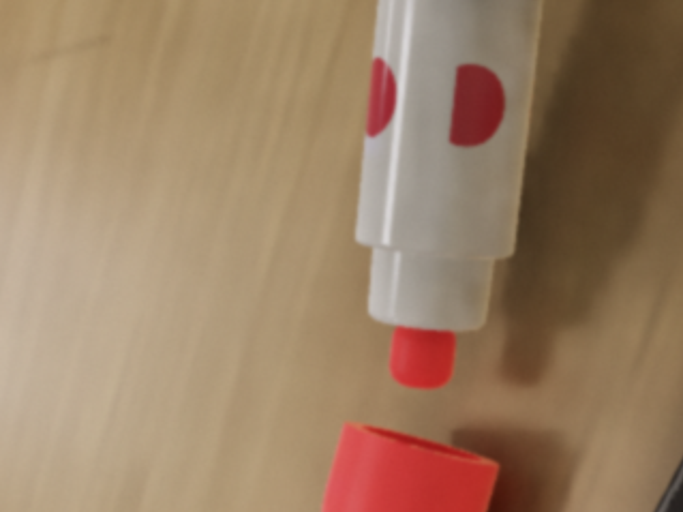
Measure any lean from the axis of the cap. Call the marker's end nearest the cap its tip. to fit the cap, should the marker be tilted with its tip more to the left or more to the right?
left
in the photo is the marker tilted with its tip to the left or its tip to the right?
right
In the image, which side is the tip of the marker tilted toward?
Right
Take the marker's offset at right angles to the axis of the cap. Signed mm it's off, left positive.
2 mm
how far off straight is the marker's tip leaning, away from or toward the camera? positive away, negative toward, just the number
+7°
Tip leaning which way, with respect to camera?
Away from the camera.
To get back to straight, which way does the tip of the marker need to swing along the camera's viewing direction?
Toward the camera
